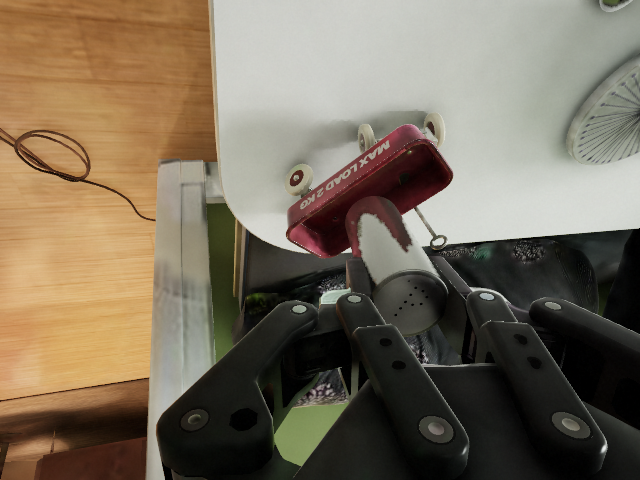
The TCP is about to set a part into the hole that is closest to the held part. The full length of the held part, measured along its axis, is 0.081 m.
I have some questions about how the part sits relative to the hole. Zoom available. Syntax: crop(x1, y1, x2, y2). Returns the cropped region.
crop(190, 90, 570, 470)
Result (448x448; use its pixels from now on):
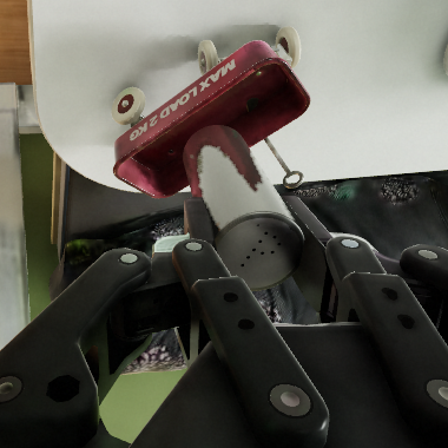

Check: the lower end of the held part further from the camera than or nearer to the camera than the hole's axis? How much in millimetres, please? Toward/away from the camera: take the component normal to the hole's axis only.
nearer, 2.2 mm

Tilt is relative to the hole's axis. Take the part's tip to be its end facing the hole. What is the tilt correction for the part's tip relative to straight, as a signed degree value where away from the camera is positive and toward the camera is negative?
-29°

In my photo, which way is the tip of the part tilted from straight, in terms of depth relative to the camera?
Away from the camera
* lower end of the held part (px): [214, 154]
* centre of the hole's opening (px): [210, 139]
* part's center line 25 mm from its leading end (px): [224, 177]
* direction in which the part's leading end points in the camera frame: [-0.05, -0.44, 0.90]
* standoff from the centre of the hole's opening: 11.5 mm
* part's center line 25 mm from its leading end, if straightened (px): [231, 196]
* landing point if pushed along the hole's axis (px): [207, 137]
